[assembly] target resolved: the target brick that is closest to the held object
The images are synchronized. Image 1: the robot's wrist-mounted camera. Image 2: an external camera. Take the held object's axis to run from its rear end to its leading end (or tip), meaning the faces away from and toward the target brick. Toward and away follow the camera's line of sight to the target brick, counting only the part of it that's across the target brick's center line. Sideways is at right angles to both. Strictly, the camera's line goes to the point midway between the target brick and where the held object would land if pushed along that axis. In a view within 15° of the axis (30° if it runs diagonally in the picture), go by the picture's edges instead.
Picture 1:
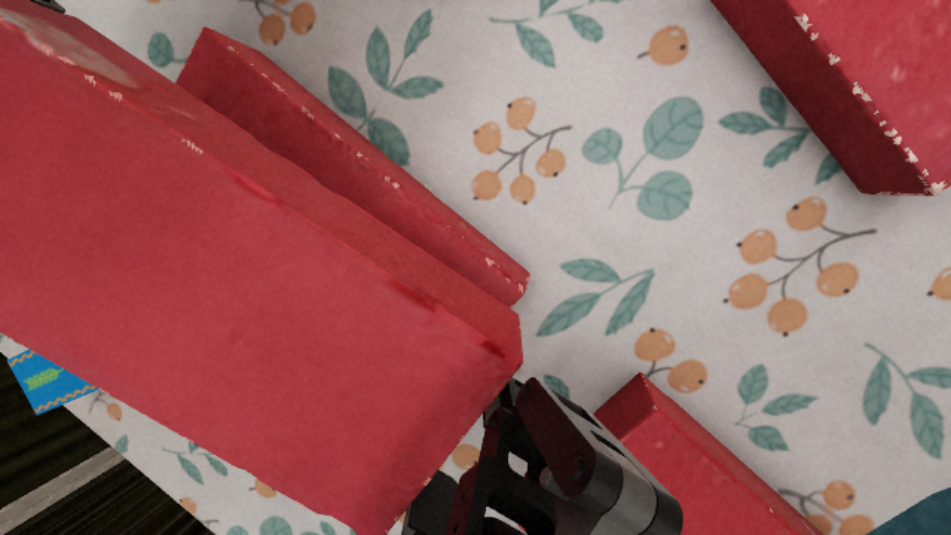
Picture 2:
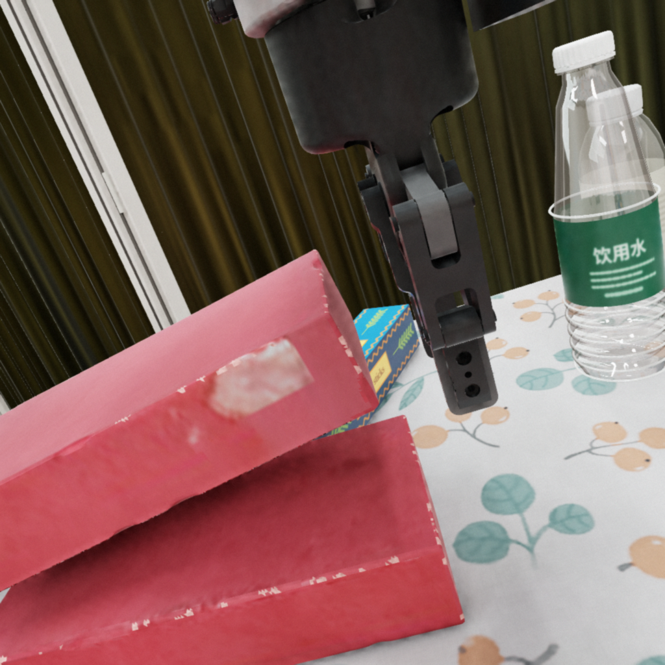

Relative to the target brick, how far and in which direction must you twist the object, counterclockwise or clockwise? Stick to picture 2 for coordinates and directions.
Twist it 3° clockwise.

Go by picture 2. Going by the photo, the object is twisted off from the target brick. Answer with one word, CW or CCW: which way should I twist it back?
CW

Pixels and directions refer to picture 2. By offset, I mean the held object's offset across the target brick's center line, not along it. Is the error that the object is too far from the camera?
Yes

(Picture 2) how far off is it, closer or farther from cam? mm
farther, 14.3 mm

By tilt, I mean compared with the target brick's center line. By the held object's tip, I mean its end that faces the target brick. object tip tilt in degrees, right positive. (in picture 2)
9

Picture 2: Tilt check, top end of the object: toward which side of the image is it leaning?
Left

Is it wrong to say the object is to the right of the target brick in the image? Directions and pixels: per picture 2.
Yes

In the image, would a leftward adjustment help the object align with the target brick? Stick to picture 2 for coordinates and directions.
No

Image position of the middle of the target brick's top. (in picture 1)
[309, 233]

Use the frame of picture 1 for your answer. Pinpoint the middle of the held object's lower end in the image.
[258, 271]

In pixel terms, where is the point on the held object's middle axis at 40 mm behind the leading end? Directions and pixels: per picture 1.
[202, 299]

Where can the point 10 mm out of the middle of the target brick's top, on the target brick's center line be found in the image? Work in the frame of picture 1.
[299, 235]

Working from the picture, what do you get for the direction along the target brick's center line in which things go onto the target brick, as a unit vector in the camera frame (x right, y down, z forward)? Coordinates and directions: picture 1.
[0.20, -0.18, 0.96]

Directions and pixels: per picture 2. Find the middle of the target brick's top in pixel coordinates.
[209, 525]

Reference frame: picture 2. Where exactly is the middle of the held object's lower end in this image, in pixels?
[168, 452]

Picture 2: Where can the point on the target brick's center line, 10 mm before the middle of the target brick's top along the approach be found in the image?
[202, 511]

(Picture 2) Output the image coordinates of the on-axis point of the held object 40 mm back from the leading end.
[124, 394]

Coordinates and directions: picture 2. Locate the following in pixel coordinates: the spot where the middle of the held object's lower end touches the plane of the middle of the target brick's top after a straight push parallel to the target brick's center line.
[199, 514]

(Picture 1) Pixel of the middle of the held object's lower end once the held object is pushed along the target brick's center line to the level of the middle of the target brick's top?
[310, 257]
